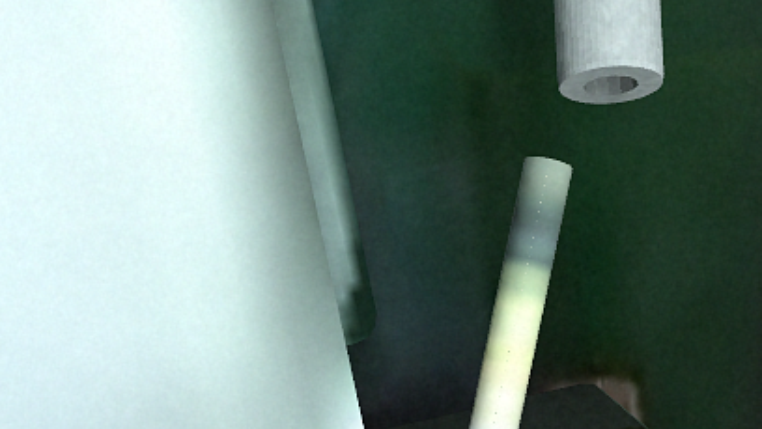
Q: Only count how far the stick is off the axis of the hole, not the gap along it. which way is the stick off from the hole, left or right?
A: left

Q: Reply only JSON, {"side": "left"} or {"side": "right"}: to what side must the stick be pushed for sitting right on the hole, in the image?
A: {"side": "right"}

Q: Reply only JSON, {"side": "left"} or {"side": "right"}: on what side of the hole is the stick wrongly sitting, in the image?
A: {"side": "left"}

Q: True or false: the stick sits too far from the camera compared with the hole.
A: False

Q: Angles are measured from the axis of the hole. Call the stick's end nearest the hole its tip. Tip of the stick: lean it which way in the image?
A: Left

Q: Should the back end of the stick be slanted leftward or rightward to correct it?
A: It should be slanted rightward.

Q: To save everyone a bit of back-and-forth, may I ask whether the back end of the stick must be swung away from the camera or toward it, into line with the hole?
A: Toward
